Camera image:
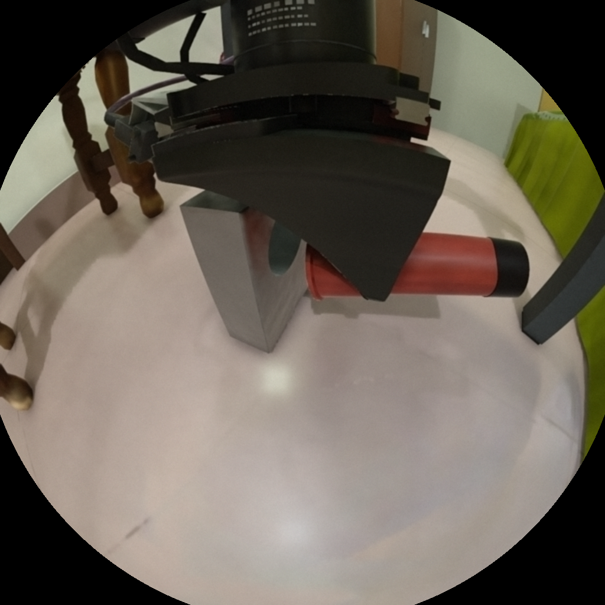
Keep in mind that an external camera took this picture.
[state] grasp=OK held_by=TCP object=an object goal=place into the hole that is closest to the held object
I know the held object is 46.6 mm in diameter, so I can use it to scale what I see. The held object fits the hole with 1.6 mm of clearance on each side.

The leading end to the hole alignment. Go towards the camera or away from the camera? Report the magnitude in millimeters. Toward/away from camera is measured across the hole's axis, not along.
2.1 mm towards
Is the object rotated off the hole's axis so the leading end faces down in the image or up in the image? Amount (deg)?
17° down
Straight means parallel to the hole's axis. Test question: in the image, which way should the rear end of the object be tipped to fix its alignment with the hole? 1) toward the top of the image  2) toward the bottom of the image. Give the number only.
2
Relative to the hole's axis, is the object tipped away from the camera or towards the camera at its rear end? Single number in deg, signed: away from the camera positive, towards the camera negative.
-4
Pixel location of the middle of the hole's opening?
(288, 238)
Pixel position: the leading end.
(317, 263)
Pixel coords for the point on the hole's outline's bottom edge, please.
(278, 276)
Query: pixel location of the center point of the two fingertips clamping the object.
(365, 268)
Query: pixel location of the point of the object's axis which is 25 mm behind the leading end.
(357, 262)
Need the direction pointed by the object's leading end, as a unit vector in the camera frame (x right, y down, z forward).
[-0.93, -0.03, 0.36]
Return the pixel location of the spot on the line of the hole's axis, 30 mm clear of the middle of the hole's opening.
(333, 250)
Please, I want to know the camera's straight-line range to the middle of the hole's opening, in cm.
14.4 cm
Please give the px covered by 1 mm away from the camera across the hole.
0.6
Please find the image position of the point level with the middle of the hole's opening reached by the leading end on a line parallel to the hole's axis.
(285, 254)
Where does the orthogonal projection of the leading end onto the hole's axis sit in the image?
(320, 246)
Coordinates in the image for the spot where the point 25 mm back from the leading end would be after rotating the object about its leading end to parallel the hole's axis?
(356, 274)
